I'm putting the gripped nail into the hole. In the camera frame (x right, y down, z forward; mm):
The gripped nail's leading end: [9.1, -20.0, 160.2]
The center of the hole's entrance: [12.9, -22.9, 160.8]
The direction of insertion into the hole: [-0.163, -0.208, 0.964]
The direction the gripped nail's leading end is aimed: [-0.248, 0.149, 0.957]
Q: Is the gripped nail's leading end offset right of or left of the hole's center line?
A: left

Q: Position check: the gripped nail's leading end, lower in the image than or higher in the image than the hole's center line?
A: lower

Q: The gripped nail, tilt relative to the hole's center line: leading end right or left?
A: left

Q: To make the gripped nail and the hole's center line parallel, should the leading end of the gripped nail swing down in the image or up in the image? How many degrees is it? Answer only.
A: up, 20.4°
